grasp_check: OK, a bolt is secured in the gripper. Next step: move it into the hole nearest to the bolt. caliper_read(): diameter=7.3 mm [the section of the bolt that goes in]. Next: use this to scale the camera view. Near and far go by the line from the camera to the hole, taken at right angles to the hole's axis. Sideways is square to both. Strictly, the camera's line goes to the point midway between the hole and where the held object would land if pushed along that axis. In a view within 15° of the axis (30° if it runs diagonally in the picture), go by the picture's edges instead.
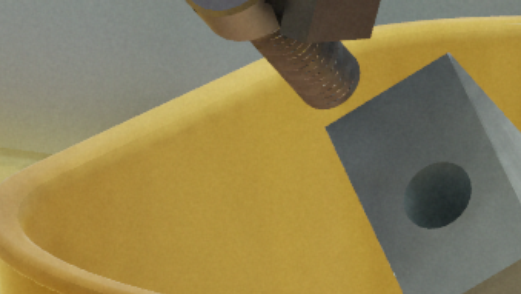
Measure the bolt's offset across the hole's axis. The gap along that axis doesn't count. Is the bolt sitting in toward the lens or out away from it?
out
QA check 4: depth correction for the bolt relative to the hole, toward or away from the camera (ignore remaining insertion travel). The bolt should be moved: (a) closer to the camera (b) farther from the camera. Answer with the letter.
a
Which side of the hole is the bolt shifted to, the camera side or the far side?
The far side, 9.2 mm.
